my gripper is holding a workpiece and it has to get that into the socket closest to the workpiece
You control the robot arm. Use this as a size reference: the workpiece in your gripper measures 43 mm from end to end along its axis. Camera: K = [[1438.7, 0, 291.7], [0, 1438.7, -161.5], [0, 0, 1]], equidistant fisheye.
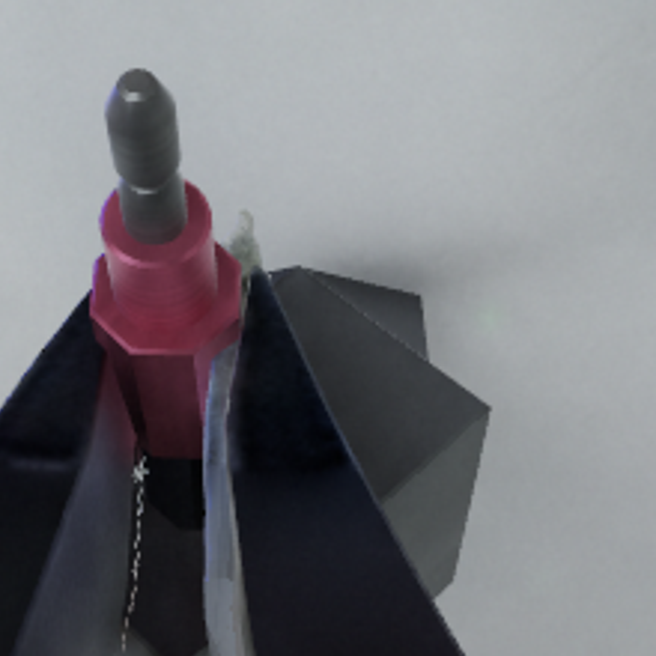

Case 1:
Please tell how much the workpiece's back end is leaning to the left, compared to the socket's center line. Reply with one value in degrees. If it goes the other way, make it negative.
+2
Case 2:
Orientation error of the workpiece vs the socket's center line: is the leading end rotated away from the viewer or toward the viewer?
Away
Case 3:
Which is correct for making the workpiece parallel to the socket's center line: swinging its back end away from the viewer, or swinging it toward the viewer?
Away
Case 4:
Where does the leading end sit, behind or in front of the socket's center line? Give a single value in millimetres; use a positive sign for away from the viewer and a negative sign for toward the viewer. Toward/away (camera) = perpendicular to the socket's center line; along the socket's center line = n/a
+2.5
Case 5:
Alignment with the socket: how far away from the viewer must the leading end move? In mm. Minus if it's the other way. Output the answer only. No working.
-2.5
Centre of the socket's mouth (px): [214, 465]
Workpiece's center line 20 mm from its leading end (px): [164, 283]
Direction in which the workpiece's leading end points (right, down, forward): [0.00, 0.72, 0.70]
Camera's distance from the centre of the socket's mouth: 11.9 cm
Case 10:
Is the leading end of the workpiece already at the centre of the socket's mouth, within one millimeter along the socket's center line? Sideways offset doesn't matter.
No
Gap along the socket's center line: 6.0 mm
